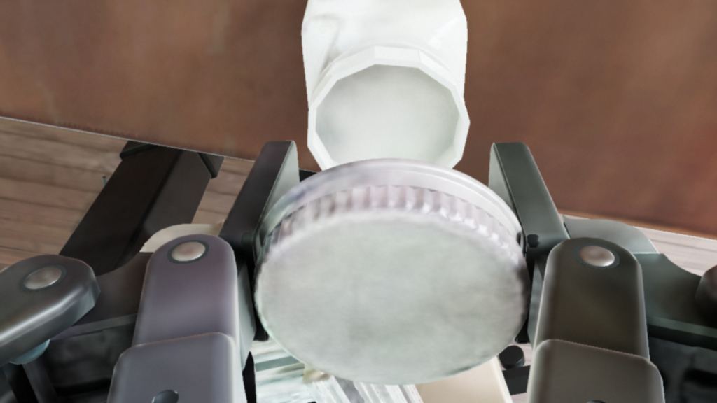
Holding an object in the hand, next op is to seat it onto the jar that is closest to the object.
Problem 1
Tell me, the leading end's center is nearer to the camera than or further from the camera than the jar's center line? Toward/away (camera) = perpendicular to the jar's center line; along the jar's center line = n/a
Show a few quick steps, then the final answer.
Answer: Leading end at (389, 263), jar at (387, 134)
Gap along the axis ≈ 48.1 mm
Pushed straight on, it lands at (384, 120)
Its miss has a component of 13.8 px nearer to the camera
Scale that way ≈ 3.72 px/mm
Offset = 13.8 / 3.72 = 3.7 mm
=> Nearer
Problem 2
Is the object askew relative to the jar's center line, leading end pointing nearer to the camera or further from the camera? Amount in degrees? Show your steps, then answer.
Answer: Leading end at (389, 263)
10 mm back along its center line: (389, 311)
If it were straight, that would be at (391, 308)
The difference has a component of 2.9 px further from the camera
At about 4.46 px/mm, that's 2.9 / 4.46 = 0.7 mm
Its rear end leans asin(0.7 / 10) = 4° that way, so its leading end points nearer to the camera
=> 4° nearer
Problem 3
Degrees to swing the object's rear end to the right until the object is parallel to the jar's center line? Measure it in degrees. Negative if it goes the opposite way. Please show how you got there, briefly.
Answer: Leading end at (389, 263)
10 mm back along its center line: (389, 311)
If it were straight, that would be at (391, 308)
The difference has a component of 1.6 px to the left
At about 6.53 px/mm, that's 1.6 / 6.53 = 0.2 mm
Its rear end leans asin(0.2 / 10) = 1° that way, so its leading end points to the right
=> 1
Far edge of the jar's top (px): (389, 199)
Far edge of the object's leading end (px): (393, 342)
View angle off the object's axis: 47°
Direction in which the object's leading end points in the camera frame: [0.04, -0.66, 0.75]
